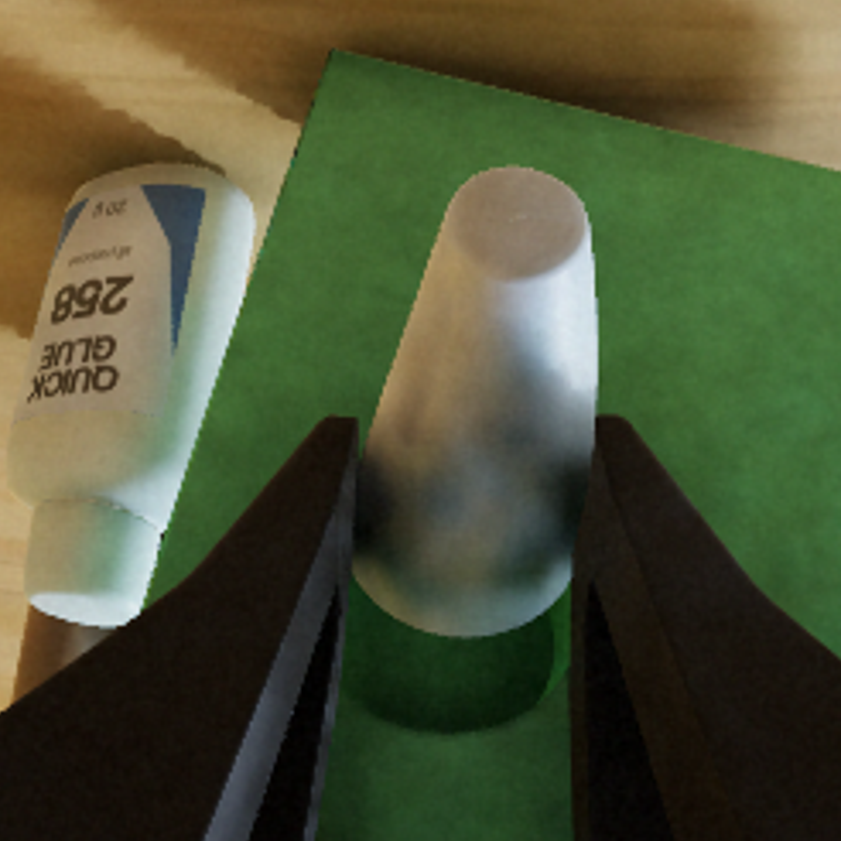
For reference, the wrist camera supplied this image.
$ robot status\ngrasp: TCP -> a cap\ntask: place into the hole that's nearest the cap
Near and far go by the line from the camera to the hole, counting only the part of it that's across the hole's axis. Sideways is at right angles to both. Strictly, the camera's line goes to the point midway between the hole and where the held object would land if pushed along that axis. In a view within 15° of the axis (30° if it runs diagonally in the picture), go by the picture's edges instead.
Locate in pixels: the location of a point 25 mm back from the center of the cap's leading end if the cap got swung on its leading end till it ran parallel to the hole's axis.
(502, 434)
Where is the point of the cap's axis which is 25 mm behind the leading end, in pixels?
(480, 431)
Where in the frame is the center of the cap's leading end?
(460, 534)
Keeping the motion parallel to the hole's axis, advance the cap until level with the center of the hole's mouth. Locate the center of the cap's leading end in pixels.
(448, 564)
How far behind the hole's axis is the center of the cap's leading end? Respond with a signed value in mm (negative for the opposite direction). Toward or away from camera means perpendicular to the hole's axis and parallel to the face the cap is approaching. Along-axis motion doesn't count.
4.5
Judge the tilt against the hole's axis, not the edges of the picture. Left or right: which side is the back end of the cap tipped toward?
Left
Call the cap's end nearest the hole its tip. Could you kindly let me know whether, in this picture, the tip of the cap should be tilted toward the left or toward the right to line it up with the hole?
The tip should be tilted toward the left.
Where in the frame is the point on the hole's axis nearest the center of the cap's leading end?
(455, 578)
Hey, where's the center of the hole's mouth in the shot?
(442, 606)
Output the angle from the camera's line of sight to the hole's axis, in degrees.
18
